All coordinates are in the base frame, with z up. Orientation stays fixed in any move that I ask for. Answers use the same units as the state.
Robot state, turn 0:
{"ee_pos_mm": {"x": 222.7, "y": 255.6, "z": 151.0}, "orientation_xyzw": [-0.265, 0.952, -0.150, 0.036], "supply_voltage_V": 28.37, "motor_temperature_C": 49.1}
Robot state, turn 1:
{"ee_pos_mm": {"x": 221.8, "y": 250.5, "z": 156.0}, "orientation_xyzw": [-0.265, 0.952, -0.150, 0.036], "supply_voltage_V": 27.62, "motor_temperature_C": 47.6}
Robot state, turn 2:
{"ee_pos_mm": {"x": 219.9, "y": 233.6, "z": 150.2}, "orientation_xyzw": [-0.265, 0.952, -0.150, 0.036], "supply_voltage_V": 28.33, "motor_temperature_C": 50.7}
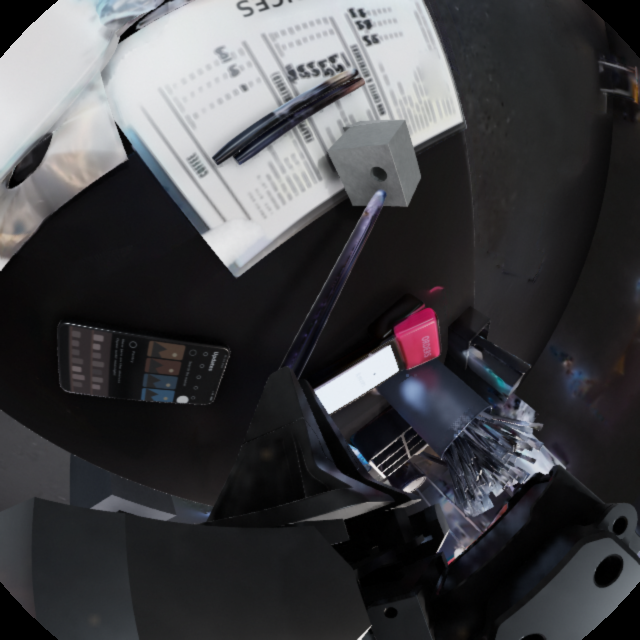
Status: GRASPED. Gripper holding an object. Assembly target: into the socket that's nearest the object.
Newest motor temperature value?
50.7 C
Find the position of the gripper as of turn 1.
{"x": 221.8, "y": 250.5, "z": 156.0}
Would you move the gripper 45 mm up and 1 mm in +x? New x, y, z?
{"x": 220.9, "y": 233.6, "z": 195.2}
